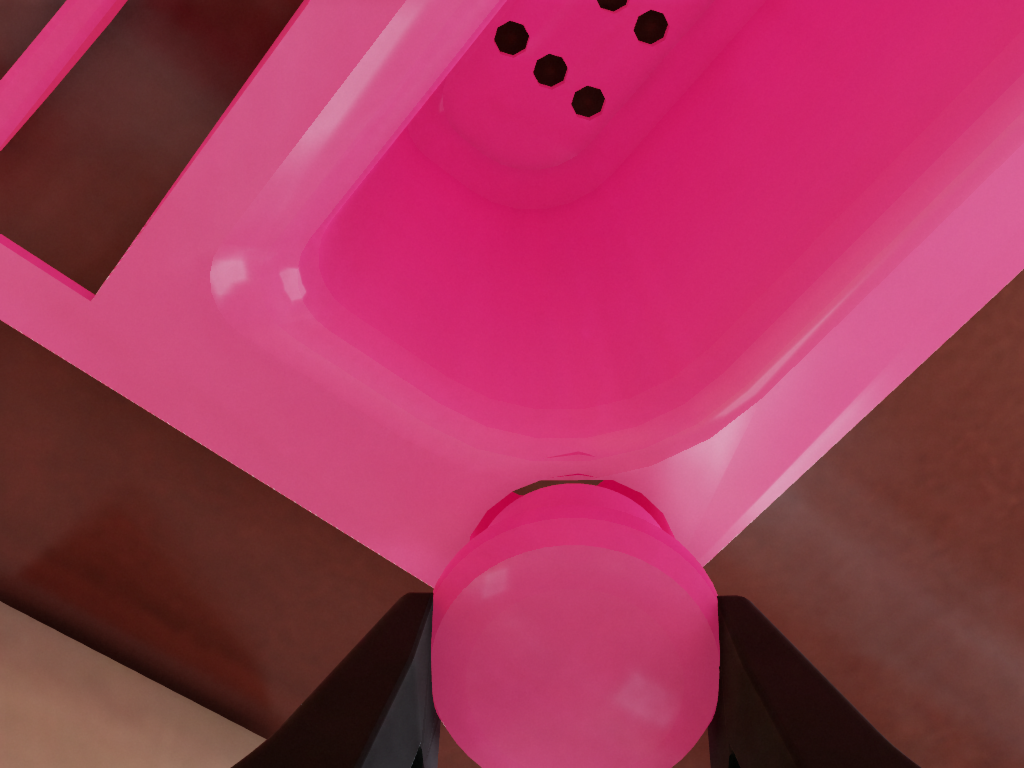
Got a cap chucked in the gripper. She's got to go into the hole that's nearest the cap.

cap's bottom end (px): x=574, y=576
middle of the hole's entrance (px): x=571, y=562
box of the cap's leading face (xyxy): [474, 483, 675, 664]
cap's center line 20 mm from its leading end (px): x=574, y=676
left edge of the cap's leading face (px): x=474, y=588
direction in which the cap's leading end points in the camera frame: [0.05, -0.31, 0.95]
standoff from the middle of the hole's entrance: 5.0 mm
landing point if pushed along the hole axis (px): x=569, y=549
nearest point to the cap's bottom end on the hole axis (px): x=575, y=589
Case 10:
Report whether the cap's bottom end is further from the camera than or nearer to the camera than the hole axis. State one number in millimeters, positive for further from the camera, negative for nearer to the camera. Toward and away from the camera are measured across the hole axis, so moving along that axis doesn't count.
-1.7
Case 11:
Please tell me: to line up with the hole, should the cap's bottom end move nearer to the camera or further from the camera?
further
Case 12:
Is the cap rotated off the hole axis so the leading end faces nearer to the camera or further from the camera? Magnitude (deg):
further, 10°
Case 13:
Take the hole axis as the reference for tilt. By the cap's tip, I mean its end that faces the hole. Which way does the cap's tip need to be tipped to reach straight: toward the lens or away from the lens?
Toward the lens, by 10°.
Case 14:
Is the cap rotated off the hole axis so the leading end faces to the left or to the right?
right
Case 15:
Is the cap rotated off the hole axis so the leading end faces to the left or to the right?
right
